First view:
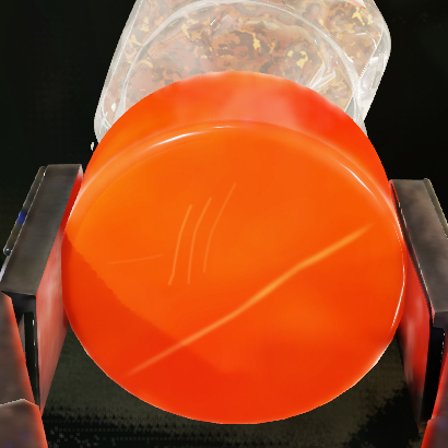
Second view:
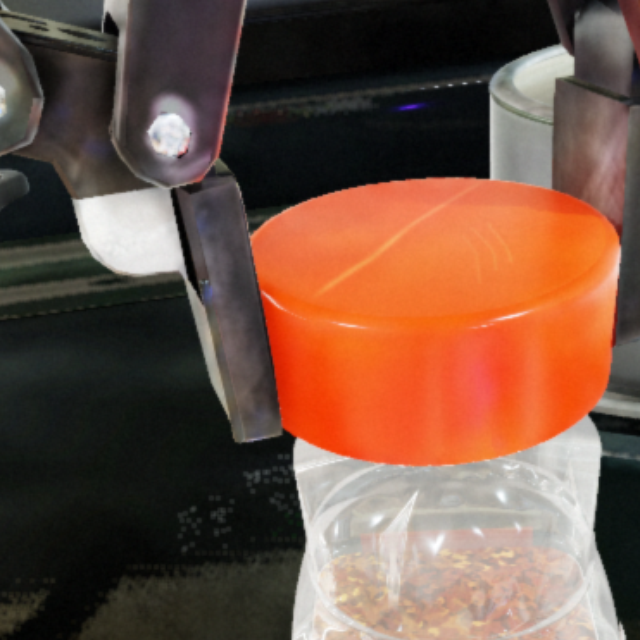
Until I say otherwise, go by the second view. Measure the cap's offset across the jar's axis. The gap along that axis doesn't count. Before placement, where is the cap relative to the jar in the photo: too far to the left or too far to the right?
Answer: It's too far to the left.
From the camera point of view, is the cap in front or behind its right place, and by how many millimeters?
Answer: Behind, 4.8 mm
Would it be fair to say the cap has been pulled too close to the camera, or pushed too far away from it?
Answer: pushed
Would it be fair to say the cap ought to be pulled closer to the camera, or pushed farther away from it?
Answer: pulled
